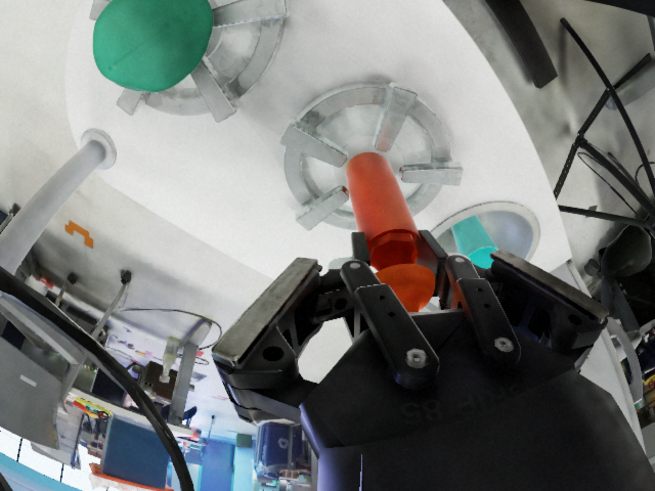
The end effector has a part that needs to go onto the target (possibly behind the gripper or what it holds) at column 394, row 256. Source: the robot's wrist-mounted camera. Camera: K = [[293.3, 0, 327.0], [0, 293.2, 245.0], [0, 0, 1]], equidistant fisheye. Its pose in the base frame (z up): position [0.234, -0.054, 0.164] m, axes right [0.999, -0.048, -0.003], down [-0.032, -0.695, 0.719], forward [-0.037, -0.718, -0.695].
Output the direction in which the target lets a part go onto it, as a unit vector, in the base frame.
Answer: [0.00, 0.00, -1.00]
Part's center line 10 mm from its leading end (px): (402, 303)
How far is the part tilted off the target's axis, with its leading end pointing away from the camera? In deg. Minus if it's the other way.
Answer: -1
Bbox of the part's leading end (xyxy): [363, 262, 434, 304]
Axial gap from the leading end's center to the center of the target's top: 22 mm
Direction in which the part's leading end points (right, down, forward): [0.01, -0.73, 0.68]
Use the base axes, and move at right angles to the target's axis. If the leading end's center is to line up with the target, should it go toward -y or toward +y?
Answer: -y
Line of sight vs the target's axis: 49°
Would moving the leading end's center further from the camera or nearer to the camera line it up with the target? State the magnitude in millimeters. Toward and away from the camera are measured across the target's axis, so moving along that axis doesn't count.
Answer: Further, 4 mm
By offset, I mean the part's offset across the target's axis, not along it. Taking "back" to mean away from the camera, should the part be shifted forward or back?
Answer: back
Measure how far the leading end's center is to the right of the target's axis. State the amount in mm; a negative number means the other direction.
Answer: 0
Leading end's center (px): (399, 285)
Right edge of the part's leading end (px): (435, 278)
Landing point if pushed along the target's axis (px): (393, 252)
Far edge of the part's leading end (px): (403, 303)
